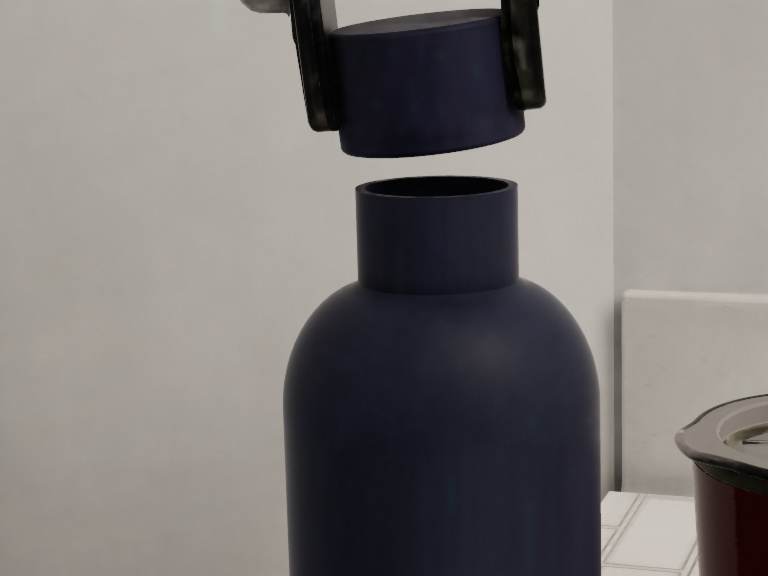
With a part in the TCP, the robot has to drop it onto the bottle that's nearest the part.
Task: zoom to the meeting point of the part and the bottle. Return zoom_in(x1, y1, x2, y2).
zoom_in(290, 0, 580, 290)
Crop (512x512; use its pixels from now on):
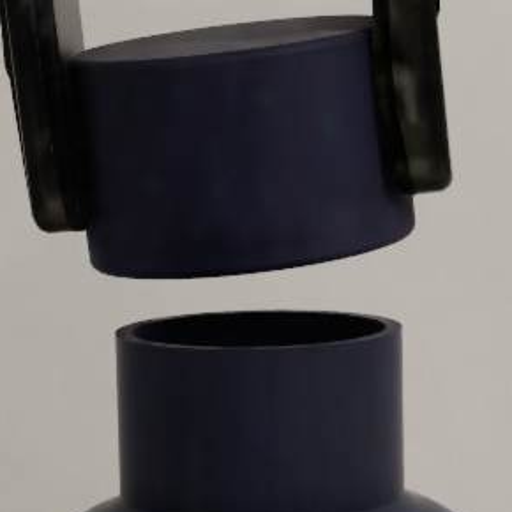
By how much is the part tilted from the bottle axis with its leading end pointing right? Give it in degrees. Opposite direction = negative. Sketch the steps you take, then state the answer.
Leading end at [253, 249]
20 mm back along its center line: [235, 95]
If it were straight, that would be at [249, 93]
The difference has a component of 14.4 px left
At about 7.81 px/mm, that's 14.4 / 7.81 = 1.8 mm
Its upper end leans asin(1.8 / 20) = 5° that way, so its leading end points right
Answer: 5
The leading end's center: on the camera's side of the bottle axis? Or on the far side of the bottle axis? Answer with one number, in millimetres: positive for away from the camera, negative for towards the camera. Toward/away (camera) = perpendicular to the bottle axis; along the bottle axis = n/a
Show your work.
Leading end at [253, 249], bottle at [258, 328]
Gap along the axis ≈ 9.0 mm
Pushed straight on, it lands at [254, 317]
Its miss has a component of 10.7 px away from the camera
Scale that way ≈ 1.03 px/mm
Offset = 10.7 / 1.03 = 10.4 mm
Answer: 10.4
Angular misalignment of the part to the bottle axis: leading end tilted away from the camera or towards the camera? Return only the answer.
Away
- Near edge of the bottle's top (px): [258, 348]
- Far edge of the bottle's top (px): [257, 309]
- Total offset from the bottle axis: 10.3 mm
